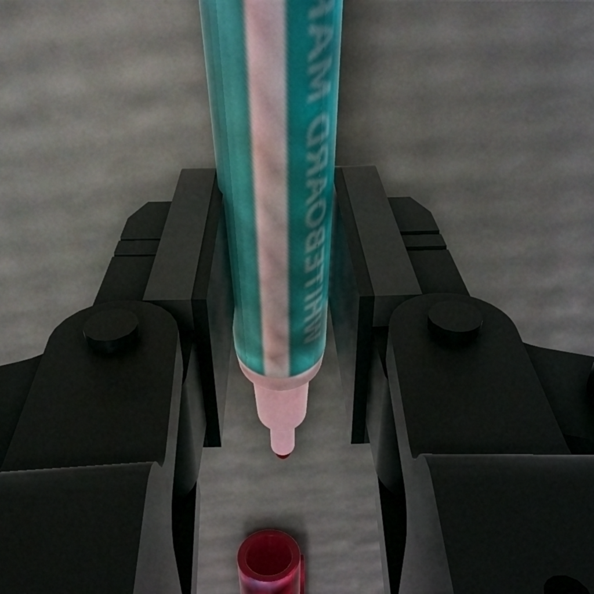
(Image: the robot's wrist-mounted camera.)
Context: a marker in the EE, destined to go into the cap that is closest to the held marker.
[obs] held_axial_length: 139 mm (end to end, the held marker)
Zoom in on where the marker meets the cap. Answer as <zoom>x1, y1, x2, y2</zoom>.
<zoom>190, 244, 540, 594</zoom>
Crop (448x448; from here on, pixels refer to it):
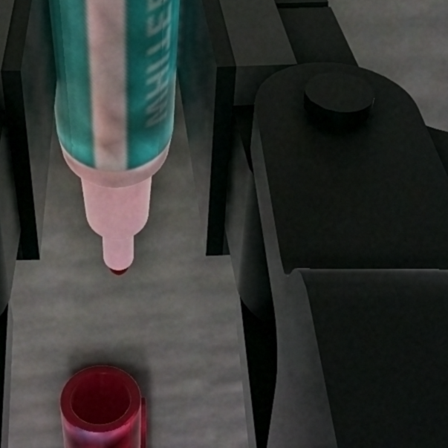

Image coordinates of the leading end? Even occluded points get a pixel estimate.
(118, 270)

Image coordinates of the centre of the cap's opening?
(100, 397)

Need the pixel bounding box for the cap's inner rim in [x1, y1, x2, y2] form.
[70, 372, 130, 423]

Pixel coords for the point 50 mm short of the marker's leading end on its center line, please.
(113, 85)

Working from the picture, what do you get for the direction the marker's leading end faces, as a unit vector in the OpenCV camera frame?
[0.00, 0.67, 0.74]

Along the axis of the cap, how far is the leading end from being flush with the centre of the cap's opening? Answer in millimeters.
30.3 mm

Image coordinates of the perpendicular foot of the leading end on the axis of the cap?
(95, 281)

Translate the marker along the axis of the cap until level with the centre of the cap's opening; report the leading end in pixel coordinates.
(122, 385)

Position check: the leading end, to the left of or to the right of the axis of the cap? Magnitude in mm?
Right, 4.3 mm

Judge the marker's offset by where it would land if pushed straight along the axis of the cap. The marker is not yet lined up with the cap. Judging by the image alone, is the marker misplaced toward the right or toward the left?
Toward the right

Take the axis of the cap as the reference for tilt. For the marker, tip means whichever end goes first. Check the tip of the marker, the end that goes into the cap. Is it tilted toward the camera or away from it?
Away from it

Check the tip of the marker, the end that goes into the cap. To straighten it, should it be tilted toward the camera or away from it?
Toward the camera

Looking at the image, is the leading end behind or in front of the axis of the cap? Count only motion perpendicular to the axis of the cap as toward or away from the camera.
Behind

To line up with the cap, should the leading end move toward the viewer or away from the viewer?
Toward

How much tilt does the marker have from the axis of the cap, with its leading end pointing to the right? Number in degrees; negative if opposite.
0

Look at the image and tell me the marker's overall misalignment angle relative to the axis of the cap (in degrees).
17 degrees
